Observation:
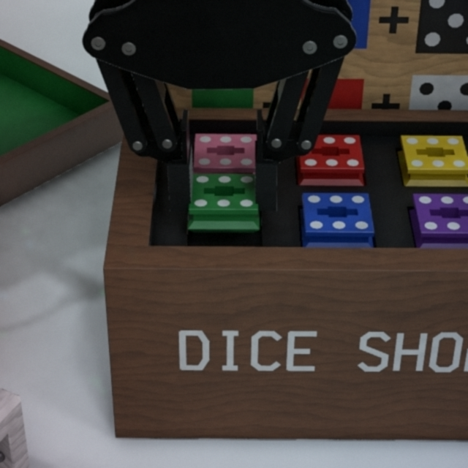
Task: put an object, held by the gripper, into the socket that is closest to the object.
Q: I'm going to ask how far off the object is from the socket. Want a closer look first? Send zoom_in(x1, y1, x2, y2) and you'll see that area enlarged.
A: zoom_in(140, 140, 270, 270)
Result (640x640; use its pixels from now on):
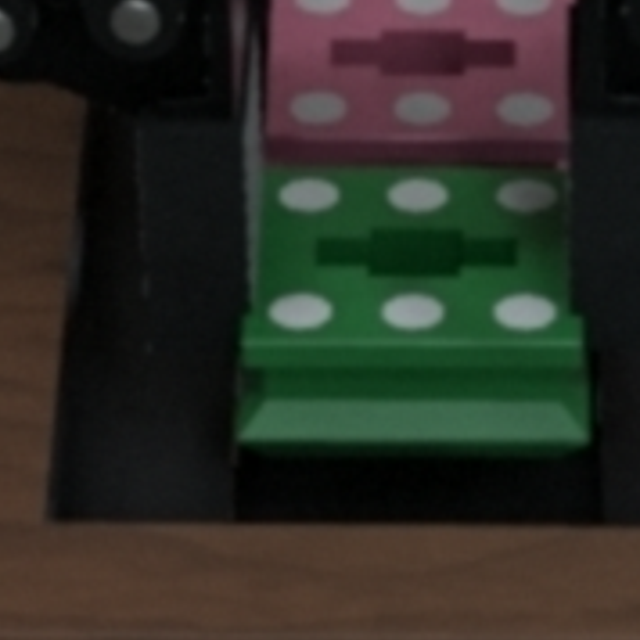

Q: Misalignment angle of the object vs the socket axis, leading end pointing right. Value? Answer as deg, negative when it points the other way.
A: 1

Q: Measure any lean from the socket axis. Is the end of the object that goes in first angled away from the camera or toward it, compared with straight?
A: toward

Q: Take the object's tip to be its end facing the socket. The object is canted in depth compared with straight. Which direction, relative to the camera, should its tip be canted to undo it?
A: Away from the camera

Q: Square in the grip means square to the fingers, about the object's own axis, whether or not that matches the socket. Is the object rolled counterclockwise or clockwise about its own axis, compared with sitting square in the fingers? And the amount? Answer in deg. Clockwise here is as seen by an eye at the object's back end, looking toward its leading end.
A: 0°

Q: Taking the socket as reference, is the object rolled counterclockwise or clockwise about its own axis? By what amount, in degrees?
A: 1° clockwise

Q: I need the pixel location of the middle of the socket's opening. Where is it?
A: (417, 426)

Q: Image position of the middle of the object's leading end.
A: (417, 375)

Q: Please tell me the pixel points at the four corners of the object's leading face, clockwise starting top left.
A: (263, 289), (578, 290), (578, 465), (248, 464)

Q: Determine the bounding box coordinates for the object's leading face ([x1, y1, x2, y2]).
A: [248, 289, 578, 465]

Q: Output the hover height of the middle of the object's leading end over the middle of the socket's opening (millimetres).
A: 4.1

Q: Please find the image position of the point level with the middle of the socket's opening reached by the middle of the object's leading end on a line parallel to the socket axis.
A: (416, 419)
